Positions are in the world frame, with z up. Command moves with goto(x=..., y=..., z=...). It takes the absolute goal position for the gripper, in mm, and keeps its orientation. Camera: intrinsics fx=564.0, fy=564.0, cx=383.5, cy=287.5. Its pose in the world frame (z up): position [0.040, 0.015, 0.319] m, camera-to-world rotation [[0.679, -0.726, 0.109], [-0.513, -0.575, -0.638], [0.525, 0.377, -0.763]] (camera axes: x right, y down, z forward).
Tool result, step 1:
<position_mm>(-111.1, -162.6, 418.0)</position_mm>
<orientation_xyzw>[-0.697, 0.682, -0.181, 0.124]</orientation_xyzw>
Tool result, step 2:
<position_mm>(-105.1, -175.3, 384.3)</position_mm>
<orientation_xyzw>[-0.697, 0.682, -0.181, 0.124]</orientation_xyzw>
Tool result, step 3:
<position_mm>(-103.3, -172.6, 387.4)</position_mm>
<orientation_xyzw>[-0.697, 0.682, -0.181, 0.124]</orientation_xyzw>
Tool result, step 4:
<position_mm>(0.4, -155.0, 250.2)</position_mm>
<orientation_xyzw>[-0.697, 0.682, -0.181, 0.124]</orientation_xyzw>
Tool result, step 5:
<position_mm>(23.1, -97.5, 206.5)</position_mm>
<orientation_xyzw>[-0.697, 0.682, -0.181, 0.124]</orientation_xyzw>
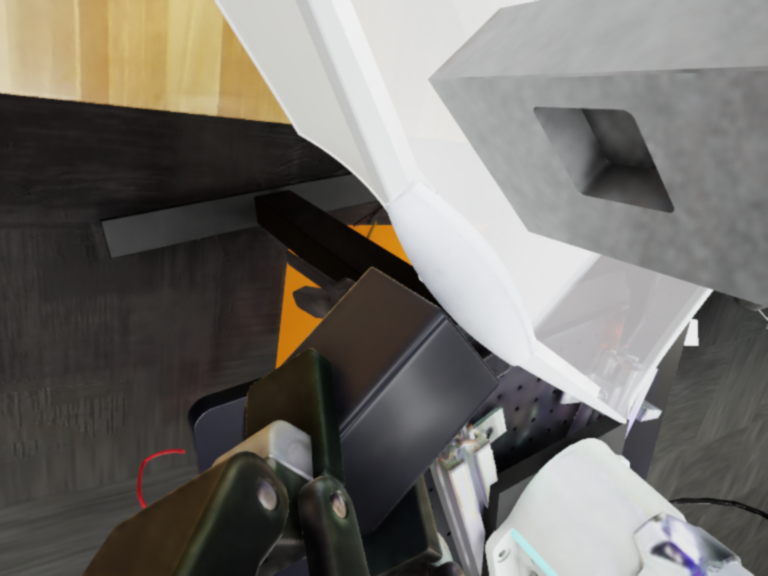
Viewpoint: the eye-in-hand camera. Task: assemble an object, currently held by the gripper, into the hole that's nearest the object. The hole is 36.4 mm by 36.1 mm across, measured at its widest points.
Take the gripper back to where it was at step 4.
goto(x=0.4, y=-155.0, z=250.2)
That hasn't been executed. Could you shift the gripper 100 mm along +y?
goto(x=23.1, y=2.5, z=206.5)
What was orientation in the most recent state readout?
[-0.697, 0.682, -0.181, 0.124]
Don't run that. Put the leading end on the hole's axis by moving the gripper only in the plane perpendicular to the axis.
goto(x=23.1, y=-98.4, z=210.1)
